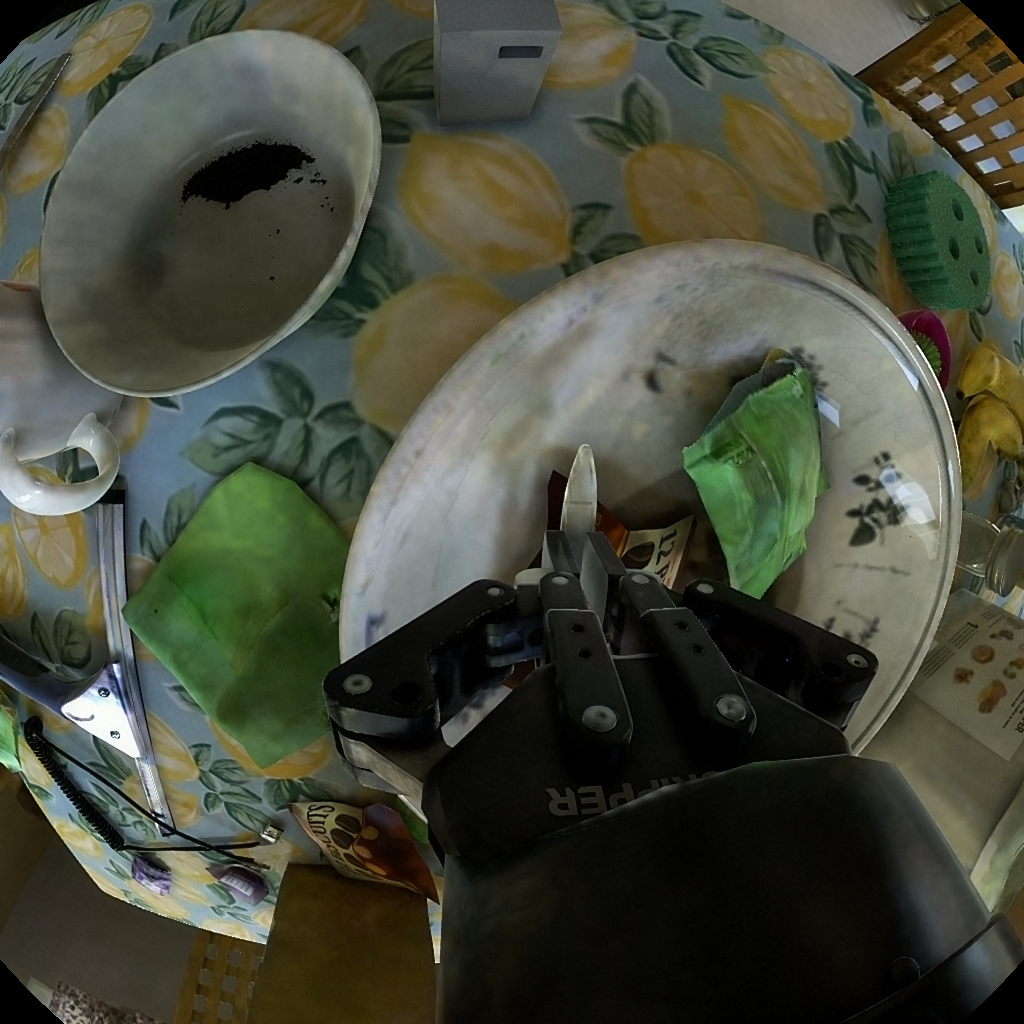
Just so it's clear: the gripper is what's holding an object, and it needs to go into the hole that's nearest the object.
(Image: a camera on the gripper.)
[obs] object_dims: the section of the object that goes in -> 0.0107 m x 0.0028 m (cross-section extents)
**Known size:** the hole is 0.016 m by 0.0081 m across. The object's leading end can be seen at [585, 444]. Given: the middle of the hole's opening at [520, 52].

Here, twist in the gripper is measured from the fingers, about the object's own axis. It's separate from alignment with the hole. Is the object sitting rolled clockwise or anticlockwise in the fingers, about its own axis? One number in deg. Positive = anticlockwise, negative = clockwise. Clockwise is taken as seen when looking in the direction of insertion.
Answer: -1

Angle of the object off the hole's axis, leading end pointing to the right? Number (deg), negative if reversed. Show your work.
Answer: Leading end at [585, 444]
30 mm back along its center line: [577, 526]
If it were straight, that would be at [594, 527]
The difference has a component of 16.6 px to the left
At about 2.78 px/mm, that's 16.6 / 2.78 = 6.0 mm
Its rear end leans asin(6.0 / 30) = 12° that way, so its leading end points to the right
Final answer: 12

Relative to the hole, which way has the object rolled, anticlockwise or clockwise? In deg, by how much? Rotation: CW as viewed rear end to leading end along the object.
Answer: 6° anticlockwise

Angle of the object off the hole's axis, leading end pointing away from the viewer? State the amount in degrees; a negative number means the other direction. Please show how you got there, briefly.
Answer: If it were straight, the object would be seen about 100° from end-on
It's seen about 102° from end-on
Its rear end leans 102 - 100 = 2° away from the viewer, so its leading end points toward the viewer
Final answer: -2
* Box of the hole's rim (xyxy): [497, 46, 544, 58]
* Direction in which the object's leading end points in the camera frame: [0.05, -0.93, -0.36]
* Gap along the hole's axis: 152.3 mm
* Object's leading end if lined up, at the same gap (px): [584, 445]
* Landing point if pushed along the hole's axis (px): [521, 52]
